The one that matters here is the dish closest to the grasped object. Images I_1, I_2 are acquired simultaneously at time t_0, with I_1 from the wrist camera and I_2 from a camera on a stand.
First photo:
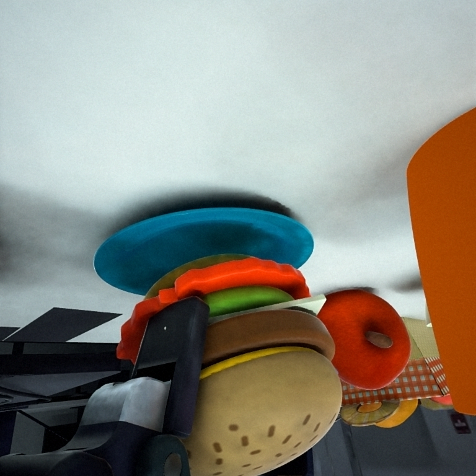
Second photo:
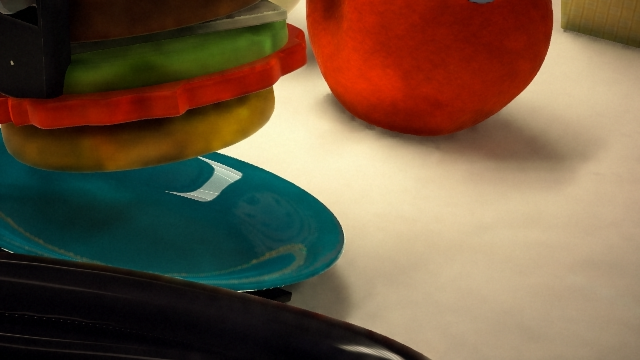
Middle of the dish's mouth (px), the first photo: (208, 266)
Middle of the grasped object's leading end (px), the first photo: (211, 297)
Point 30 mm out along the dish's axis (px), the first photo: (215, 331)
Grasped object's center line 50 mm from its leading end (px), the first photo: (243, 417)
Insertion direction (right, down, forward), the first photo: [-0.13, -0.88, 0.45]
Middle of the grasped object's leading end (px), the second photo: (142, 136)
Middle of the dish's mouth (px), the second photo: (136, 198)
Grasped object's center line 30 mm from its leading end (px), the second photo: (121, 7)
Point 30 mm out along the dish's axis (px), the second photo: (158, 74)
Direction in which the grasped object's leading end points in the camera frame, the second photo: [0.13, 0.95, 0.30]
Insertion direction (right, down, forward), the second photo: [-0.20, 0.93, 0.30]
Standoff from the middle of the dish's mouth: 15.2 mm
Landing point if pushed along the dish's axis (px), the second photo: (131, 198)
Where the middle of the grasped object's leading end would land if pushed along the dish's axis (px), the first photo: (208, 265)
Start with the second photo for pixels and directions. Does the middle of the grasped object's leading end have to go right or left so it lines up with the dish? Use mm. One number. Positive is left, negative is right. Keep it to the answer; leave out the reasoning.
-1.0
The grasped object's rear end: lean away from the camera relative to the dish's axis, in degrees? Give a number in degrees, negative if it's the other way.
1
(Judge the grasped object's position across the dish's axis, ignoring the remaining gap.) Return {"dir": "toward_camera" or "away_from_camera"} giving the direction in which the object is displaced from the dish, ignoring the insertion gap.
{"dir": "toward_camera"}
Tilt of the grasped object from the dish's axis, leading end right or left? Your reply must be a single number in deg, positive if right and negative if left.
19
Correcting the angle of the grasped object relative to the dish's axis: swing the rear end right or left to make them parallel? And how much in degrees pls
Right, 19°
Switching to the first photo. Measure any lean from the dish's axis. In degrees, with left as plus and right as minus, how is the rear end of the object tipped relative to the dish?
-8°
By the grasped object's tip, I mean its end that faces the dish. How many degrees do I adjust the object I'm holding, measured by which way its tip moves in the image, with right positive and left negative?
8°
